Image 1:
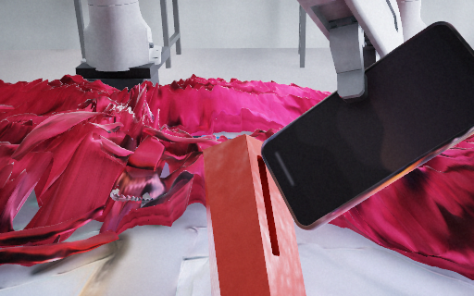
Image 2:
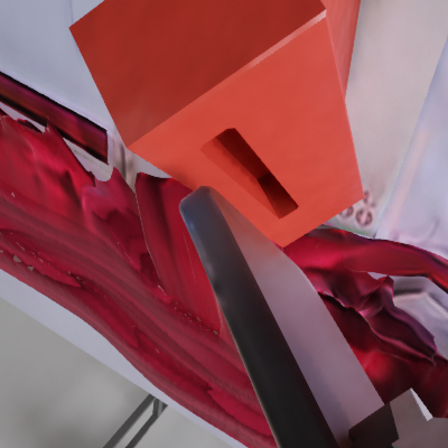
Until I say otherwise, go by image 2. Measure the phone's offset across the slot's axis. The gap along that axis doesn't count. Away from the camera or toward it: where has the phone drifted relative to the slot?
Toward it
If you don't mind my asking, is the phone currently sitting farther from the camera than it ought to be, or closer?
closer
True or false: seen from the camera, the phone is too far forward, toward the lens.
True
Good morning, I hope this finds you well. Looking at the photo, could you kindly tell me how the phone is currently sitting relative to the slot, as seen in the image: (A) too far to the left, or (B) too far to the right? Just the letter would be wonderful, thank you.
A
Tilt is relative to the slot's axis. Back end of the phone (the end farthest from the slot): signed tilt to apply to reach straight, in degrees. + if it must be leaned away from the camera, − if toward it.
18°
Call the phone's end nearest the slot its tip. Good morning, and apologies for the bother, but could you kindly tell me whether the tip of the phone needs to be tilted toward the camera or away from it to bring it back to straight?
Toward
